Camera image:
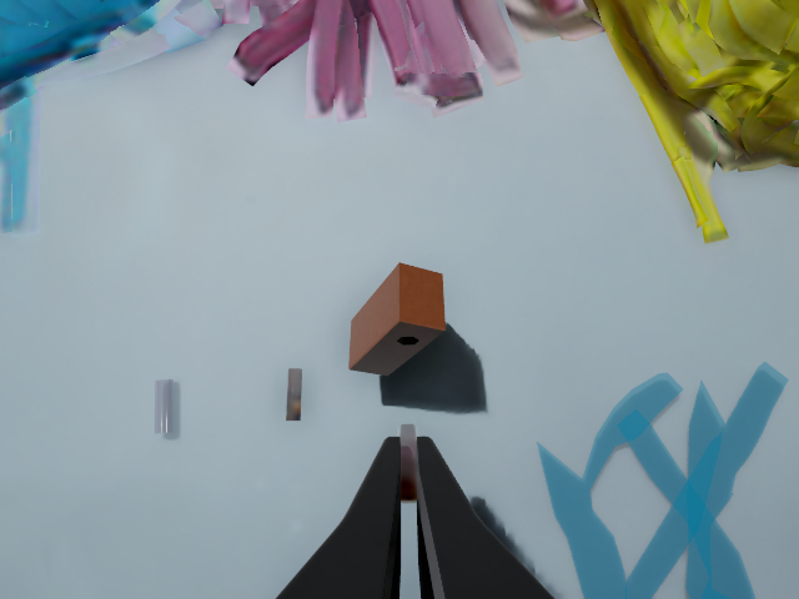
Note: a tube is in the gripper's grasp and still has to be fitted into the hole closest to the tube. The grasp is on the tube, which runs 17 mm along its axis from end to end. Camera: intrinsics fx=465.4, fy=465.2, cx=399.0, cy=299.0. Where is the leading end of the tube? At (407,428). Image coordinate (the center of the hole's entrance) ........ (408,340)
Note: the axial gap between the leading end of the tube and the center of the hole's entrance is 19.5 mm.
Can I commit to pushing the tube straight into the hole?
Not yet. Swing the tube's tail end 12 deg to the far side, pivoting on its leading end. Move the tube 8 mm to the near side. Then slide it straight in.
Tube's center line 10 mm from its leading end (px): (408,468)
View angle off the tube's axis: 64 deg
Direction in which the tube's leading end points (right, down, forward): [0.00, -0.75, 0.66]
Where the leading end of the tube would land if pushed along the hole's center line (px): (407,353)
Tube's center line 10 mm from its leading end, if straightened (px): (408,471)
